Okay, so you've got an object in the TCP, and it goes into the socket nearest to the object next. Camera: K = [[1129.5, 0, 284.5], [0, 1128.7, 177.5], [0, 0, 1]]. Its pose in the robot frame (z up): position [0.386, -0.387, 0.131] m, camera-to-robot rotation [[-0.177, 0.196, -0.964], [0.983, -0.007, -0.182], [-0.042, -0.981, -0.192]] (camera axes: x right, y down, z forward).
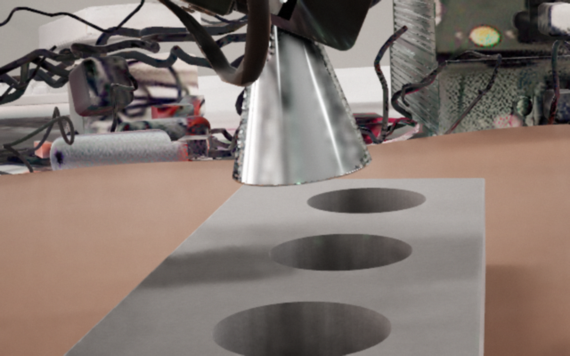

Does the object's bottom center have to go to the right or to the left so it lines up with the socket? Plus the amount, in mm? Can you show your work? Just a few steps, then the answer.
Bottom at [302, 168], socket at [340, 251]
Gap along the axis ≈ 27.7 mm
Pushed straight in, it lands at [305, 254]
Its miss has a component of 35.2 px to the left
Scale that way ≈ 3.15 px/mm
Offset = 35.2 / 3.15 = 11.2 mm
Answer: 11.2 mm right

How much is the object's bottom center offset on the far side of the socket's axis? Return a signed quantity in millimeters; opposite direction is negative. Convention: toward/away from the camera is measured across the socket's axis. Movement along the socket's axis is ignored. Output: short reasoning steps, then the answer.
Bottom at [302, 168], socket at [340, 251]
Gap along the axis ≈ 27.7 mm
Pushed straight in, it lands at [305, 254]
Its miss has a component of 2.0 px nearer to the camera
Scale that way ≈ 0.81 px/mm
Offset = 2.0 / 0.81 = 2.5 mm
Answer: -2.5

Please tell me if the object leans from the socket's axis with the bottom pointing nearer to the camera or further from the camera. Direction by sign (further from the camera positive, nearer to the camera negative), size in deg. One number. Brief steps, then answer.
If it were straight, the object would be seen about 79° from end-on
It's seen about 78° from end-on
Its upper end leans 79 - 78 = 1° nearer to the camera, so its bottom points further from the camera
Answer: 1

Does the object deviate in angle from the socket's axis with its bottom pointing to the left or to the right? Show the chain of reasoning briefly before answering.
Bottom at [302, 168]
30 mm back along its center line: [289, 73]
If it were straight, that would be at [298, 72]
The difference has a component of 8.6 px to the left
At about 3.26 px/mm, that's 8.6 / 3.26 = 2.6 mm
Its upper end leans asin(2.6 / 30) = 5° that way, so its bottom points to the right
Answer: right

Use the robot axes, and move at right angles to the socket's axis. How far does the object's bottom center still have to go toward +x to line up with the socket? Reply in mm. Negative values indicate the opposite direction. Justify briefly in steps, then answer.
Move to the right ≈ 11.2 mm, along [-0.15, 0.99, 0.00]
Move further from the camera ≈ 2.5 mm, along [-0.99, -0.15, 0.00]
x: 11.2 × -0.15 + 2.5 × -0.99 = -4.2 mm
Answer: -4.2

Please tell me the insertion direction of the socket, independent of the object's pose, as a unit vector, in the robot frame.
[0.00, 0.00, -1.00]

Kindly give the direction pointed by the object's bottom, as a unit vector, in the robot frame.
[-0.05, 0.08, -1.00]

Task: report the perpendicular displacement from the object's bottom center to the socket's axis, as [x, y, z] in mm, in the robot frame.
[-4.2, 10.6, 0.0]

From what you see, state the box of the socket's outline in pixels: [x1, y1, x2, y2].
[269, 233, 412, 270]

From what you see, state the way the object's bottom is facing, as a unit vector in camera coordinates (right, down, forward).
[0.13, 0.97, 0.22]

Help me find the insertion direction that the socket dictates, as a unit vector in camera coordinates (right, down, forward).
[0.04, 0.98, 0.19]

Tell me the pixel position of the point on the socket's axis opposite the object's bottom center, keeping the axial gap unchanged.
[337, 165]
